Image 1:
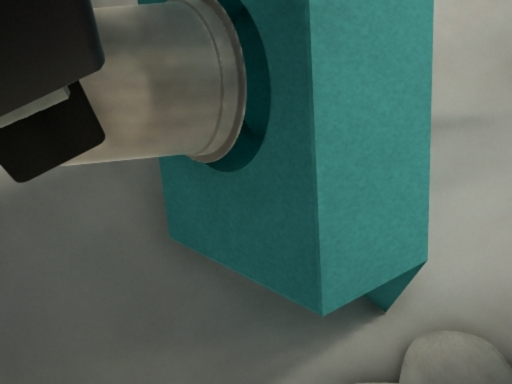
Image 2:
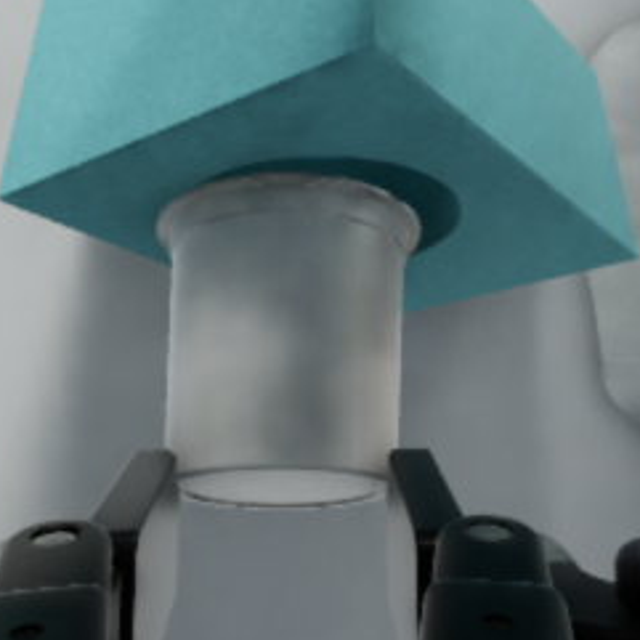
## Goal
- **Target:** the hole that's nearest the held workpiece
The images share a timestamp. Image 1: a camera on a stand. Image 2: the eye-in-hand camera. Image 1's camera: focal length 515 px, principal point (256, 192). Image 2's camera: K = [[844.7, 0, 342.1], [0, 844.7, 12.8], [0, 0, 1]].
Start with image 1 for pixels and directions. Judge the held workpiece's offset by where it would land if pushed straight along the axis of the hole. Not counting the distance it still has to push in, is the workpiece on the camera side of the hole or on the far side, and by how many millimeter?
On the far side, 7 mm.
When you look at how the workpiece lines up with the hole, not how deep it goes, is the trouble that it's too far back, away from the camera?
Yes
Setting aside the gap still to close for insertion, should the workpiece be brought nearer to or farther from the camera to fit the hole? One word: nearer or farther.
nearer
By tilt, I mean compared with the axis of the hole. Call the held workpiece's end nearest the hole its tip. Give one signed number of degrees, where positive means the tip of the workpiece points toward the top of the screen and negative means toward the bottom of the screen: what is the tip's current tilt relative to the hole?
-2
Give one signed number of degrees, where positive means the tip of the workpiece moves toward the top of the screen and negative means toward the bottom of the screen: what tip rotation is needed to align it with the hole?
2
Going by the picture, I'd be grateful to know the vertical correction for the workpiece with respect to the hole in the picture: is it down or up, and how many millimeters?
Down, 1 mm
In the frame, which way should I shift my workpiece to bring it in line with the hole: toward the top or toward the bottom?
bottom
